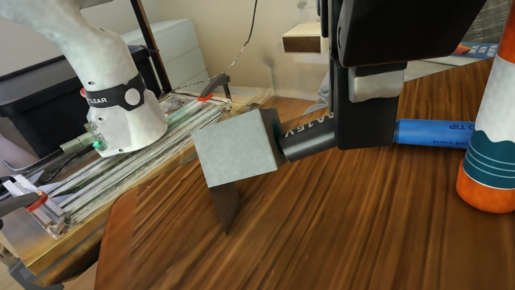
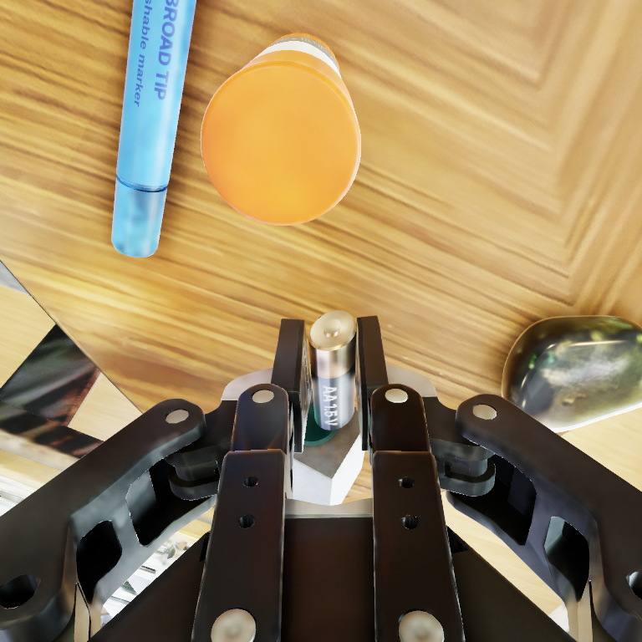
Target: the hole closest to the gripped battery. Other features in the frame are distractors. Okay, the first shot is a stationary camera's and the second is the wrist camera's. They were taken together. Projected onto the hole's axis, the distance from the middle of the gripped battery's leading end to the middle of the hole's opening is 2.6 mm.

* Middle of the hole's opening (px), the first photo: (278, 138)
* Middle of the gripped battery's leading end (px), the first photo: (284, 148)
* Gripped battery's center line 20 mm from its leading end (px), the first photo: (323, 133)
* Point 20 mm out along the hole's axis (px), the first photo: (317, 126)
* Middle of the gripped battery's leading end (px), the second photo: (334, 414)
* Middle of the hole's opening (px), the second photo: (315, 423)
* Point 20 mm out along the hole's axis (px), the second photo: (317, 390)
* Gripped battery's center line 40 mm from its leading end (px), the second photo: (332, 346)
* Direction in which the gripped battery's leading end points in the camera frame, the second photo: [0.03, 0.64, 0.77]
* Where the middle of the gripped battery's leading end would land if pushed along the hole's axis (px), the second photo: (333, 418)
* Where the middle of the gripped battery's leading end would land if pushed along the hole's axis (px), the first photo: (279, 150)
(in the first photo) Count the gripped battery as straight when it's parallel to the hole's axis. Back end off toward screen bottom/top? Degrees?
Toward screen top, 5.5°
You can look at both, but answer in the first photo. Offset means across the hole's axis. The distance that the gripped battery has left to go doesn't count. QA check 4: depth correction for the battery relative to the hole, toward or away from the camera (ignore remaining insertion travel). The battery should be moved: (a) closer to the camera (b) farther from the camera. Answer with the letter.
b
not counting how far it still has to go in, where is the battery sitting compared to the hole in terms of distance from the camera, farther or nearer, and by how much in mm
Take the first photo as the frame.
nearer, 4.3 mm
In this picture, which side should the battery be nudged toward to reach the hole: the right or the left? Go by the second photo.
It should be nudged toward the left.
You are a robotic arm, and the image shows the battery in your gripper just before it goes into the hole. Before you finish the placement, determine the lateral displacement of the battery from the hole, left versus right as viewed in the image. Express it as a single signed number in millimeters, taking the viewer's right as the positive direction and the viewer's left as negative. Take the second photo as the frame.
+6.5 mm
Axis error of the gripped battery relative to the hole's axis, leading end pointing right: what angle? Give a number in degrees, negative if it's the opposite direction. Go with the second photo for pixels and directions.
3.7
